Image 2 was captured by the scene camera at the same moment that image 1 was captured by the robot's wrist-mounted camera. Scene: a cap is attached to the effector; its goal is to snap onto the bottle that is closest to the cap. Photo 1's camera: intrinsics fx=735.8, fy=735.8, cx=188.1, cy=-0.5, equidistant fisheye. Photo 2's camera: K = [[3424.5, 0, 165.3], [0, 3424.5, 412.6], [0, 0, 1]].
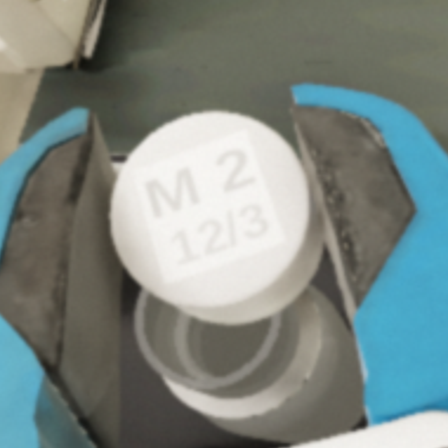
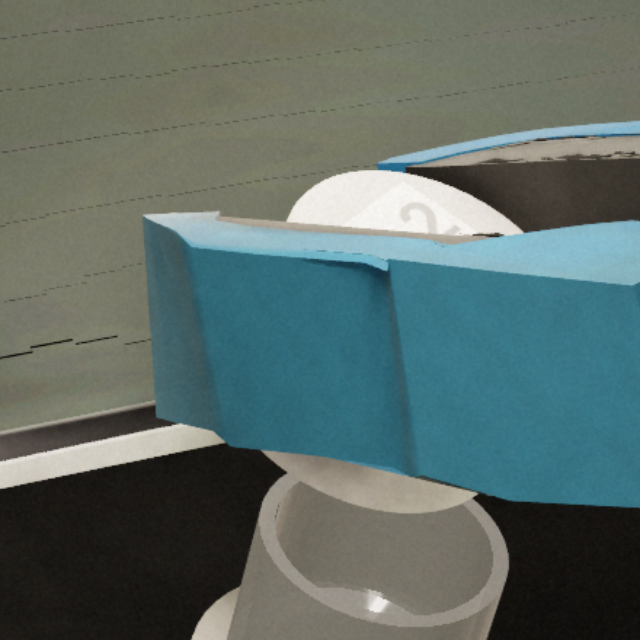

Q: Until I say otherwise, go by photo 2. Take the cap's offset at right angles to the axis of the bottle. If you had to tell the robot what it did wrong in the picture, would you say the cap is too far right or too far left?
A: I'd say it's too far left.
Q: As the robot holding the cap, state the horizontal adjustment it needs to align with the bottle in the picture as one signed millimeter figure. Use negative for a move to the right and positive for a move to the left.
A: -7.9 mm
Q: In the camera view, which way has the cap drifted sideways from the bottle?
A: To the left
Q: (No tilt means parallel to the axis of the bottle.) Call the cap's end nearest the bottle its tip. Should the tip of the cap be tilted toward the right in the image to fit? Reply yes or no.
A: yes
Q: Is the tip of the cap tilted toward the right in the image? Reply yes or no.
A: no
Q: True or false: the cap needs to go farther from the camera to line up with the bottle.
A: False
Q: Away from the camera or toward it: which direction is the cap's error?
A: Away from the camera.
